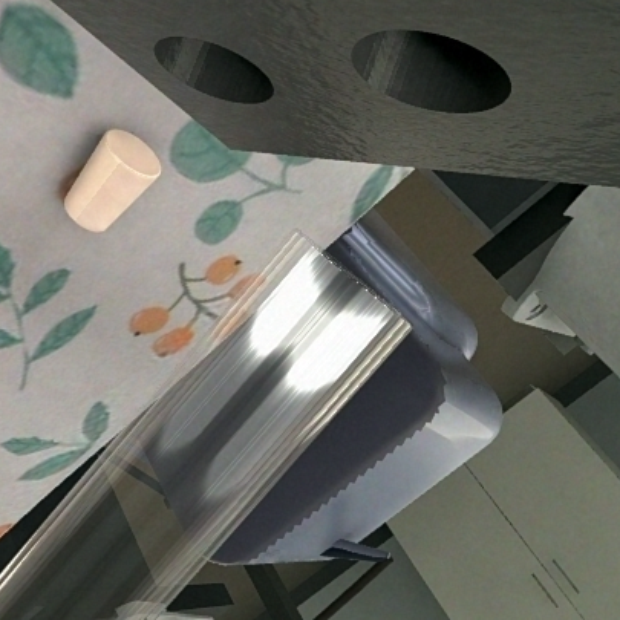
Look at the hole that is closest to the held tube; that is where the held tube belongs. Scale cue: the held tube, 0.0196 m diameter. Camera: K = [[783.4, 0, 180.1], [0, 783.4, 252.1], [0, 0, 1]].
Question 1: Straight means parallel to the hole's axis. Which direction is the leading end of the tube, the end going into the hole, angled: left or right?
right
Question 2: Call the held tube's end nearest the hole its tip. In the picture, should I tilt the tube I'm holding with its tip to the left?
Yes
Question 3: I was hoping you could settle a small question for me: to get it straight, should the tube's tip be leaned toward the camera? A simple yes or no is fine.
No
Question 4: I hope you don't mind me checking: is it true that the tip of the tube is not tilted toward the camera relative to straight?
No
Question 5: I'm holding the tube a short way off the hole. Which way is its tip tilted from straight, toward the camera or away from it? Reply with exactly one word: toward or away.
toward
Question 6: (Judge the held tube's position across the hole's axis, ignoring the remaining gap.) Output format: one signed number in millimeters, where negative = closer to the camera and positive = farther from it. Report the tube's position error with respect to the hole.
3.0
